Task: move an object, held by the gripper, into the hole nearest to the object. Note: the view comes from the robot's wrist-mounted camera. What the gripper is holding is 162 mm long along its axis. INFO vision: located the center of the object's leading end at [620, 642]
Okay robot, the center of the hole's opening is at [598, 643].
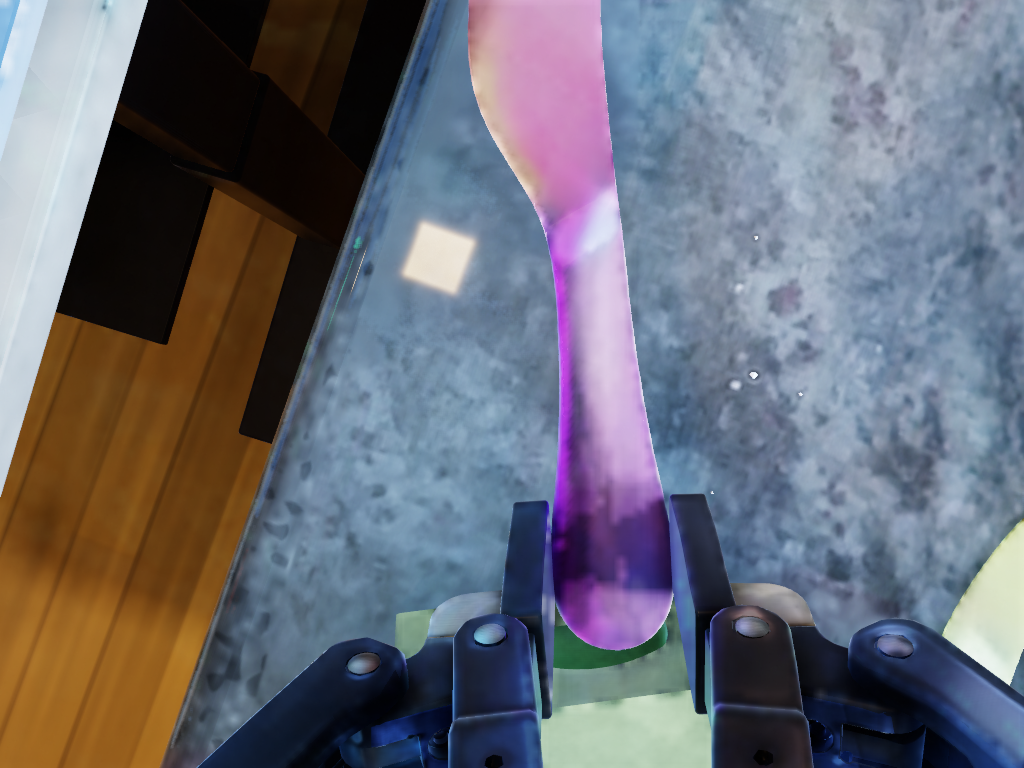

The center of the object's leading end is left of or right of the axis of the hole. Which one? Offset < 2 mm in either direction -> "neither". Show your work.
Leading end at [620, 642], hole at [598, 643]
Gap along the axis ≈ 4.9 mm
Pushed straight in, it lands at [622, 660]
Its miss has a component of 22.7 px right
Scale that way ≈ 4.94 px/mm
Offset = 22.7 / 4.94 = 4.6 mm
So: Right

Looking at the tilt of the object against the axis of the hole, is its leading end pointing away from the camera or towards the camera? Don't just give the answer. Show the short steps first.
If it were straight, the object would be seen about 45° from end-on
It's seen about 59° from end-on
Its tail end leans 59 - 45 = 14° away from the camera, so its leading end points towards the camera
So: Towards

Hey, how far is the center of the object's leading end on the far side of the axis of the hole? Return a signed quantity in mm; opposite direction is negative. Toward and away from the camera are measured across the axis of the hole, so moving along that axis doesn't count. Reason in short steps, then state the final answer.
Leading end at [620, 642], hole at [598, 643]
Gap along the axis ≈ 4.9 mm
Pushed straight in, it lands at [622, 660]
Its miss has a component of 18.7 px towards the camera
Scale that way ≈ 3.63 px/mm
Offset = 18.7 / 3.63 = 5.2 mm
So: -5.2
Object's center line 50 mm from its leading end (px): [599, 403]
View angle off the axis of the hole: 45°
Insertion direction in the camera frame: [0.11, 0.86, 0.49]
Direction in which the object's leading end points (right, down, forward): [0.11, 0.95, 0.28]
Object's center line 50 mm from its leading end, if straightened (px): [603, 431]
